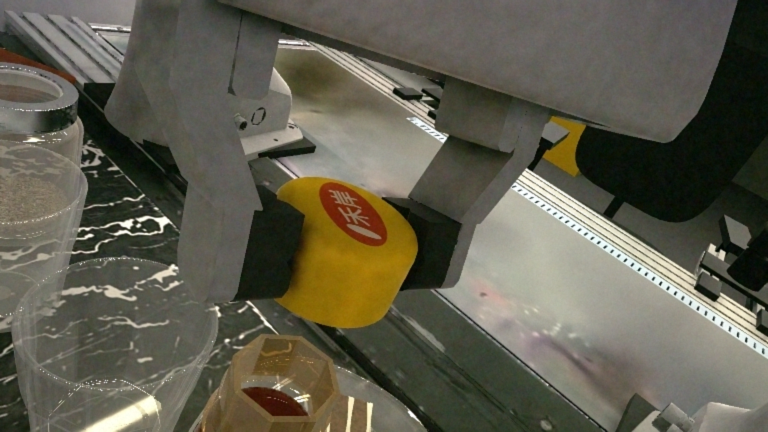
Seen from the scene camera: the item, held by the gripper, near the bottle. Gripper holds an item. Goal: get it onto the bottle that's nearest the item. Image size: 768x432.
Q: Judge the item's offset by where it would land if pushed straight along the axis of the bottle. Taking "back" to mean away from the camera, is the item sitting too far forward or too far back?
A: too far back
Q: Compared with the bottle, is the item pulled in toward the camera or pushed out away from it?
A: Pushed out
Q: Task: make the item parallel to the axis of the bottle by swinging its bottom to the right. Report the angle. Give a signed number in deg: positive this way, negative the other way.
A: 1
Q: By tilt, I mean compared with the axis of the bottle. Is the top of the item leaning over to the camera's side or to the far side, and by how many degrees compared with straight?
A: To the far side, 4 degrees.
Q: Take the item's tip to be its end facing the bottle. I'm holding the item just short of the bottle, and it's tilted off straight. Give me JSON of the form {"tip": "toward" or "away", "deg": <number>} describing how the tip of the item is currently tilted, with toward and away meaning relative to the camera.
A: {"tip": "toward", "deg": 4}
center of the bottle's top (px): x=287, y=374
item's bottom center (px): x=323, y=277
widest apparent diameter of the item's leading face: 146 px
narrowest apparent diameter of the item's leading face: 82 px
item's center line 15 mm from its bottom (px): x=348, y=220
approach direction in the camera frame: [-0.37, 0.80, 0.48]
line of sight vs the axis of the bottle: 42°
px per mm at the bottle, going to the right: 4.4
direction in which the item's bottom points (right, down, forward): [-0.39, 0.82, 0.41]
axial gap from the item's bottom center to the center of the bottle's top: 24.6 mm
